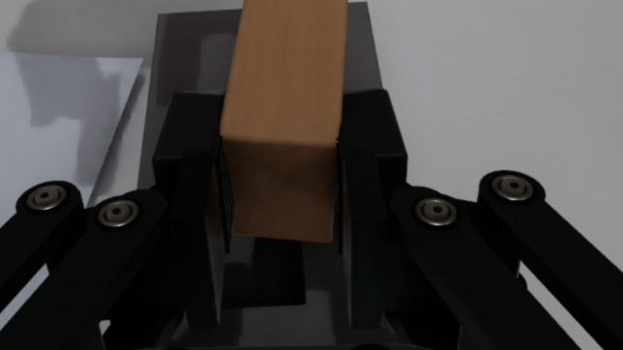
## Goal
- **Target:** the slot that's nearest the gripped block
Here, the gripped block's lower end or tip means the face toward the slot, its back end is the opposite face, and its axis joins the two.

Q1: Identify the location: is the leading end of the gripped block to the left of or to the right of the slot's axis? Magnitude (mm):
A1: 10.7 mm right
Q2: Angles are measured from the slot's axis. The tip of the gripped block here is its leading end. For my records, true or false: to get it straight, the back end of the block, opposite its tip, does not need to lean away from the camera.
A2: False
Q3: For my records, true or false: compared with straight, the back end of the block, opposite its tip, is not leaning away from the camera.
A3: True
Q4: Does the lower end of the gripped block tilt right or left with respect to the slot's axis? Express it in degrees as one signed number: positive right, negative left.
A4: -1
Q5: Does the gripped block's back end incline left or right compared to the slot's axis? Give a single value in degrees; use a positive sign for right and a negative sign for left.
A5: 1
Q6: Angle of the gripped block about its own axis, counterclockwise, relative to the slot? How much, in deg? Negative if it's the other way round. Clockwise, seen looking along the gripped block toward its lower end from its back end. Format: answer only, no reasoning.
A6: -8
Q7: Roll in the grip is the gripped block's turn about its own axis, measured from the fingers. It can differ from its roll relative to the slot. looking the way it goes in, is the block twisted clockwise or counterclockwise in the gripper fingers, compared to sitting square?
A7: clockwise
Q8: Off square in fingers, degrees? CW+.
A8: +6°
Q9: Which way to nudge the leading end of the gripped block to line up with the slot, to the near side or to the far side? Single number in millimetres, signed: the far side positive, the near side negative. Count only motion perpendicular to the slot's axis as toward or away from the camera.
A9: -2.5
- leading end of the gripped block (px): (293, 131)
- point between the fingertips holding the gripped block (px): (281, 119)
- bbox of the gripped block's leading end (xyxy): [231, 41, 343, 245]
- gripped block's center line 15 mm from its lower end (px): (293, 81)
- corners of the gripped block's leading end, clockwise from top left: (263, 41), (343, 46), (331, 245), (231, 235)
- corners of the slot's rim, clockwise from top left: (194, 95), (292, 89), (307, 304), (181, 310)
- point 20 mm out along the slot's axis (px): (234, 125)
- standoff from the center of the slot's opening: 13.3 mm
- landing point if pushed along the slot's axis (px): (295, 171)
